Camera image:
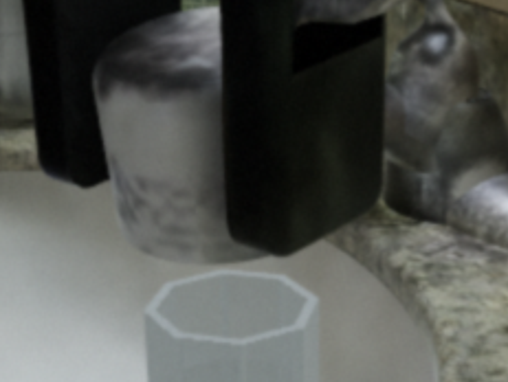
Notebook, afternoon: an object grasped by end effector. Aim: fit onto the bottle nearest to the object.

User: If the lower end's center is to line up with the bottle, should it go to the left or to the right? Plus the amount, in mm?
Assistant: 0 mm
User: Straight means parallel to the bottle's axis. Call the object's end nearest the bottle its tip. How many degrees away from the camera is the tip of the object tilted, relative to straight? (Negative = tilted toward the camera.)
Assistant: 7°
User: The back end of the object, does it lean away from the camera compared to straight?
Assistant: No
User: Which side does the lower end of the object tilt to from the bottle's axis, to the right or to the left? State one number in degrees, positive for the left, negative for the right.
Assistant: -5
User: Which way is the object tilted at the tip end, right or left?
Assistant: Right
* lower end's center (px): (228, 205)
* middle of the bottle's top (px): (232, 303)
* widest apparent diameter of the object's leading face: 223 px
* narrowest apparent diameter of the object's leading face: 107 px
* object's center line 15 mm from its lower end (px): (214, 98)
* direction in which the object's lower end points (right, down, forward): [0.13, 0.83, 0.55]
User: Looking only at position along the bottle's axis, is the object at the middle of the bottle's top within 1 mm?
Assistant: no
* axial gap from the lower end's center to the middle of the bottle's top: 14 mm
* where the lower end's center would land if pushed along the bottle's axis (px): (231, 302)
